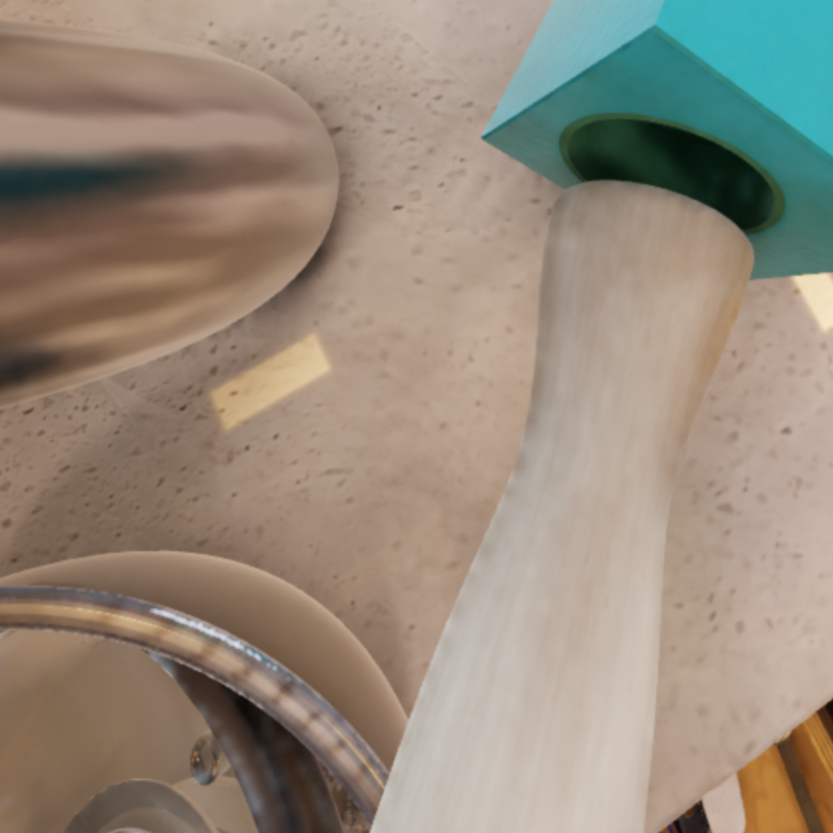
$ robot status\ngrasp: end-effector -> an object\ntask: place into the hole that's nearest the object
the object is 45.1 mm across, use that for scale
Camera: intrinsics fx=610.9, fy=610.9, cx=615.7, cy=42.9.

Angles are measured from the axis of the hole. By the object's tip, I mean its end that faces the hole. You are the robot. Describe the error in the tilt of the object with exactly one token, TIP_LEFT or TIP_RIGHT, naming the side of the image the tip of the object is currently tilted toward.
TIP_LEFT
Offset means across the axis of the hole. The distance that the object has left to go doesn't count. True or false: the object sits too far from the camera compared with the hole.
True
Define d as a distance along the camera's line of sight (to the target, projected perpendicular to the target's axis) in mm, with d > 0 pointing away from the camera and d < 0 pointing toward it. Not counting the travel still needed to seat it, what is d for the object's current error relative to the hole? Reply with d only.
8
